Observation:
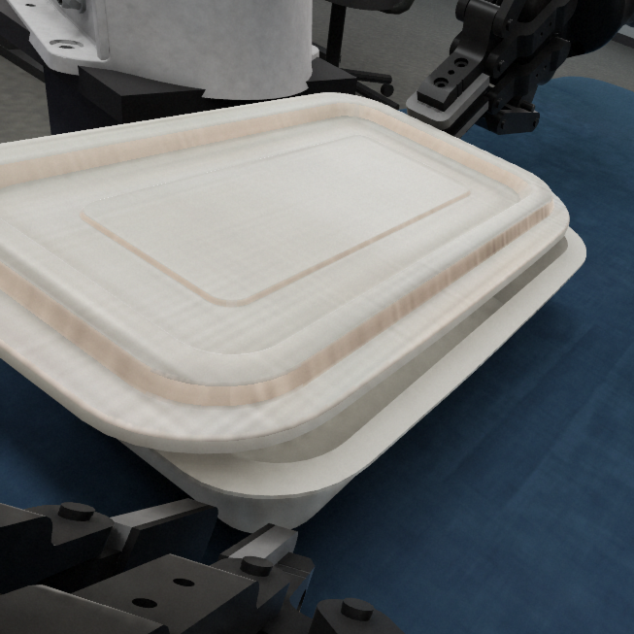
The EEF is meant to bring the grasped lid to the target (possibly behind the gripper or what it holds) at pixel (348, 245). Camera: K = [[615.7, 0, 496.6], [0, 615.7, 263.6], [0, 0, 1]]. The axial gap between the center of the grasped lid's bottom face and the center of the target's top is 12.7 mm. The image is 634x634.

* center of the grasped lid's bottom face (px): (312, 208)
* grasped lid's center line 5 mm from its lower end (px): (313, 195)
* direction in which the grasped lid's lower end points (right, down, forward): [-0.27, 0.83, 0.50]
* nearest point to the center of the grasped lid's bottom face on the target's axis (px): (353, 212)
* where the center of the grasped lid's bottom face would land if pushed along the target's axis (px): (308, 242)
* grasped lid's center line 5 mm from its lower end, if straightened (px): (313, 195)
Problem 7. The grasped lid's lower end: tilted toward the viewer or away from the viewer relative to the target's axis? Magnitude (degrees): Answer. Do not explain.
0 degrees
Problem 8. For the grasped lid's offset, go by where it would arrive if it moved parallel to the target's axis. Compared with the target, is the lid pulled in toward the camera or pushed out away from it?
Pulled in
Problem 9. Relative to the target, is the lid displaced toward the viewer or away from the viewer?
Toward the viewer
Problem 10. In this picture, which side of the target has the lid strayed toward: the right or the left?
It has strayed toward the left.
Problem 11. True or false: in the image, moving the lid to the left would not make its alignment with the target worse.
False
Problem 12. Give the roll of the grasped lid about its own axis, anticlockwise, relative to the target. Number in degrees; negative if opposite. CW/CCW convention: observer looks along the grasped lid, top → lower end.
0
